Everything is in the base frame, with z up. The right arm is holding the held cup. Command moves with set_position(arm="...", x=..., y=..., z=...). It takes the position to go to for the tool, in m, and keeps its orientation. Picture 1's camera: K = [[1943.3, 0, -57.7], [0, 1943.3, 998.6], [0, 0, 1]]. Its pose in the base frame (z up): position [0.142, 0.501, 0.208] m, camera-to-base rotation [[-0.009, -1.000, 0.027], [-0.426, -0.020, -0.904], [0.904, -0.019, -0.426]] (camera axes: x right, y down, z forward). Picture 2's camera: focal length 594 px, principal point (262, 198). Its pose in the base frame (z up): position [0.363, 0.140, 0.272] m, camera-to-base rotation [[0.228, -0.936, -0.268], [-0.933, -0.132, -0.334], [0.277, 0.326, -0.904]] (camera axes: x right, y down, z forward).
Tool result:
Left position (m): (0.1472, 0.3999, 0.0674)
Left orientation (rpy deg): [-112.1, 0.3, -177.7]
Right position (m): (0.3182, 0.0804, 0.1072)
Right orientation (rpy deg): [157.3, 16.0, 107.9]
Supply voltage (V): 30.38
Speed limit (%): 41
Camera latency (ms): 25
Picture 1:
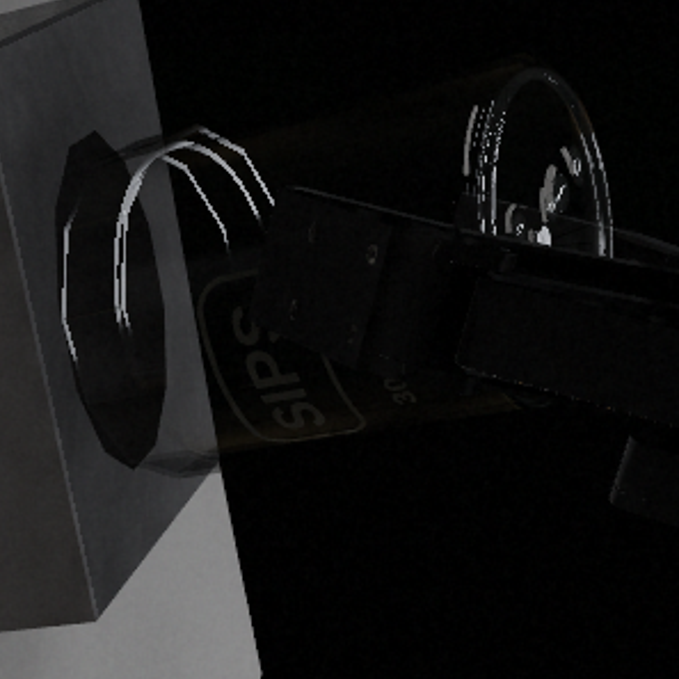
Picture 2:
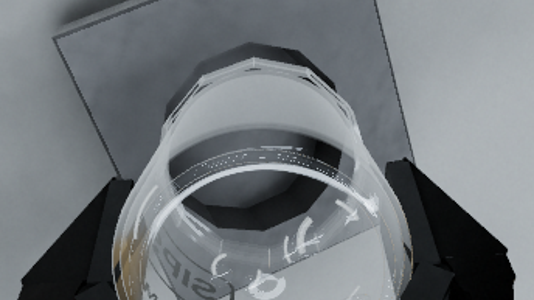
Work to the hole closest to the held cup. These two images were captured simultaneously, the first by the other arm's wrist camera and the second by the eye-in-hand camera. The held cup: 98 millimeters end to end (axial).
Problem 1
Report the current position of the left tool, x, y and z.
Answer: (0.1472, 0.3999, 0.0674)
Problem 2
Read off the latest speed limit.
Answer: 41%
